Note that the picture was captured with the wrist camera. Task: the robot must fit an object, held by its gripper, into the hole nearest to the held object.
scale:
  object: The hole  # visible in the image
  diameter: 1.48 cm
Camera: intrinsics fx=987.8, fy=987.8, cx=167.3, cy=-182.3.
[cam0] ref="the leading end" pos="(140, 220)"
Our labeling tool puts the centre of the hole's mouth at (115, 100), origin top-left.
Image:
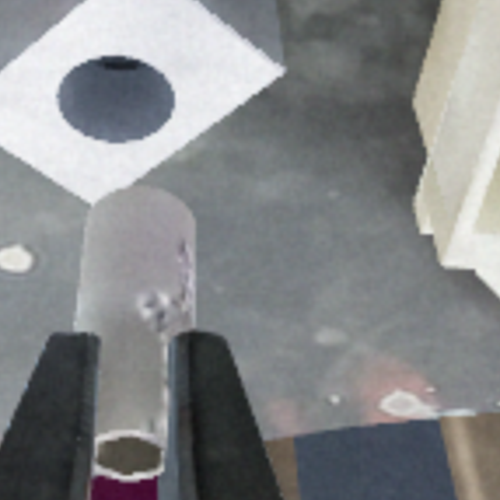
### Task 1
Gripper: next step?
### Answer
Move the object 4 mm left and 2 mm closer to the camera. Then push it straight in.
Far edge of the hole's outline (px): (114, 143)
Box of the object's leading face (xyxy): [86, 183, 194, 256]
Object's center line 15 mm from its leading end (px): (134, 349)
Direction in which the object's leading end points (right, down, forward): [0.02, -0.48, 0.88]
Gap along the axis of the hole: 16 mm
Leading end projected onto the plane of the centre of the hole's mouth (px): (144, 113)
